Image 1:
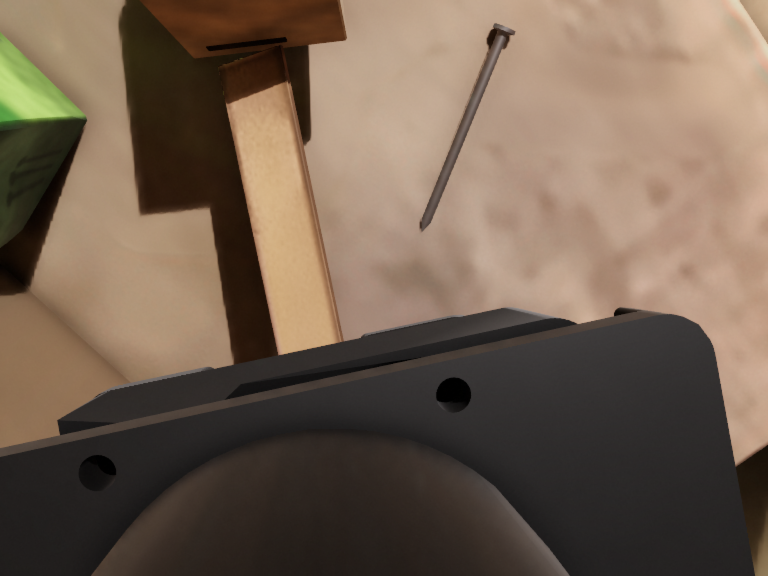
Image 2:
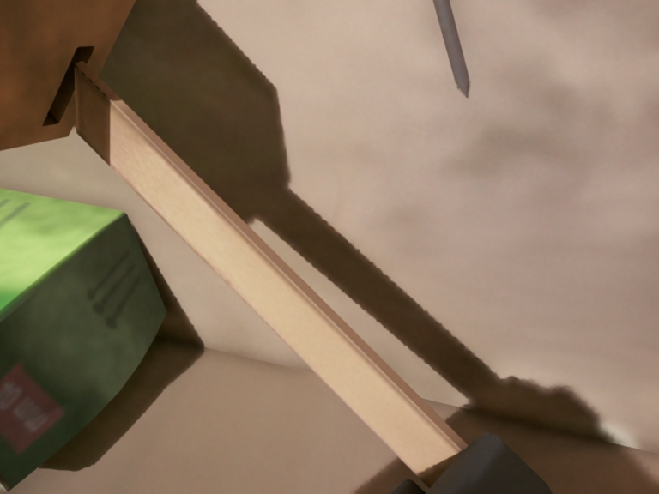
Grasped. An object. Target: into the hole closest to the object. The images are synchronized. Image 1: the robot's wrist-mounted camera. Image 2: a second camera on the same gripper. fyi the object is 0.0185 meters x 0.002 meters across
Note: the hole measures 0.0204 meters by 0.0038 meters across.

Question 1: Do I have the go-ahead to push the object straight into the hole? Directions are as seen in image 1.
No. Tilt the object's back end 5 deg to the left, pivoting on its leading end. Turn it 20 deg clockwise, as seen from its back end. Then slide it straight in.

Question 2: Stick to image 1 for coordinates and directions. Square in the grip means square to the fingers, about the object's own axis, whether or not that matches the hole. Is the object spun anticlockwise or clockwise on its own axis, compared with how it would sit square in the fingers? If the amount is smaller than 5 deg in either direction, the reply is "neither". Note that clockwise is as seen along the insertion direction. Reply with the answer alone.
Anticlockwise
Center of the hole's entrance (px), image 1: (247, 44)
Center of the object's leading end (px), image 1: (249, 56)
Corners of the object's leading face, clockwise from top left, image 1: (217, 66), (279, 44), (283, 46), (221, 67)
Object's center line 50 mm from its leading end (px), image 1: (290, 249)
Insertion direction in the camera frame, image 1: [-0.11, -0.99, -0.03]
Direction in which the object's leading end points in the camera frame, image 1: [-0.20, -0.98, -0.02]
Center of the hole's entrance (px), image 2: (67, 88)
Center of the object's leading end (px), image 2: (79, 99)
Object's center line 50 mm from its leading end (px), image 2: (266, 287)
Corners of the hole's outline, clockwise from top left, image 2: (77, 46), (95, 46), (58, 123), (41, 126)
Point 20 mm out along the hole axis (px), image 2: (137, 168)
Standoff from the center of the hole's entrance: 3.1 mm
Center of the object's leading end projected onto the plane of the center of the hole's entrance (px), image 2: (68, 86)
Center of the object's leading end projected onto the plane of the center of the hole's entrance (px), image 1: (248, 44)

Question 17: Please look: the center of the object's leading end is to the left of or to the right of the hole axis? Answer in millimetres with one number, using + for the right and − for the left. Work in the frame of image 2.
0.3

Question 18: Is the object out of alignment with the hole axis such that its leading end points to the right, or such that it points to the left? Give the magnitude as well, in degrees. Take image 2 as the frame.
Left, 3 deg

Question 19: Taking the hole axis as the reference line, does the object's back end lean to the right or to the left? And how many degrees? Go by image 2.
Right, 3 deg
